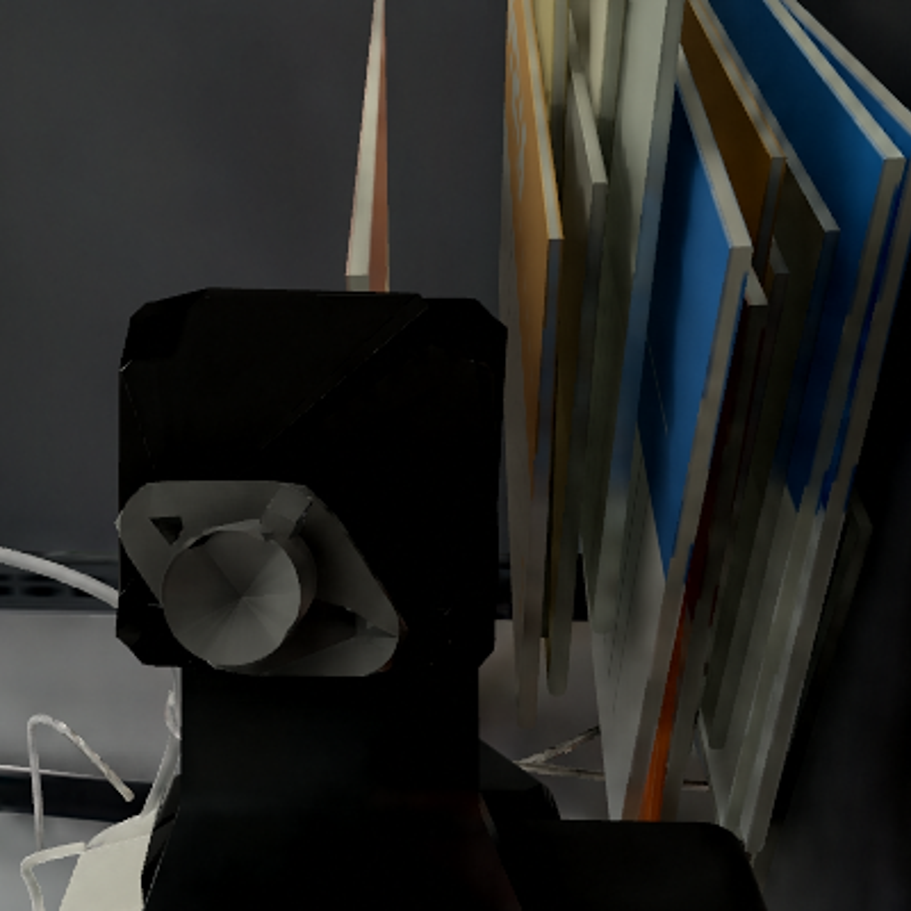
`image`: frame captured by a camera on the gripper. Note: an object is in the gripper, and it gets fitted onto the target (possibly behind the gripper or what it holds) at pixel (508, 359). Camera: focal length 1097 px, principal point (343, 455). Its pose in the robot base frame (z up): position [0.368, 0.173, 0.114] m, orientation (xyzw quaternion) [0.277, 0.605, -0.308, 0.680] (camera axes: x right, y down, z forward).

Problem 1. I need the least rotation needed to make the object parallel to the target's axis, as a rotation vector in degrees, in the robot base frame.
[3, 2, 0]

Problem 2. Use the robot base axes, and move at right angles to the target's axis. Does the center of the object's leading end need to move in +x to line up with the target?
yes

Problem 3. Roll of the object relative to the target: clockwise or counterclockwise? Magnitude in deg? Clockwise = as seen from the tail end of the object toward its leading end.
10° counterclockwise

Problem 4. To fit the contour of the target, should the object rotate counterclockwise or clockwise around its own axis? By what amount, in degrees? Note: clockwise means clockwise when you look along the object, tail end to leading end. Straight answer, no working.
10° clockwise

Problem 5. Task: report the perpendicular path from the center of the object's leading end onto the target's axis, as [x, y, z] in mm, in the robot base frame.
[5.0, -28.4, 0.0]

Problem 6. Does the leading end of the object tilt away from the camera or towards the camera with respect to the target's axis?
away

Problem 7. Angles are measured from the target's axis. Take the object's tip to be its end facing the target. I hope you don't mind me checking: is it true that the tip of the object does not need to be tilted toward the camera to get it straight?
No

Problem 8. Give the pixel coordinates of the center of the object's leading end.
(385, 407)

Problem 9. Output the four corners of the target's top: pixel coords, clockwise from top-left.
(502, 85), (527, 486), (516, 729), (498, 293)

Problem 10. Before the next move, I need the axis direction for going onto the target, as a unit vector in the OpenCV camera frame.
[0.99, 0.00, -0.11]

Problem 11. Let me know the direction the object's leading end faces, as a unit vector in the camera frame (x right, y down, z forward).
[1.00, -0.01, -0.05]

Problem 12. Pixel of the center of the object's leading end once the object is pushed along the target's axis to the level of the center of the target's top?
(511, 406)
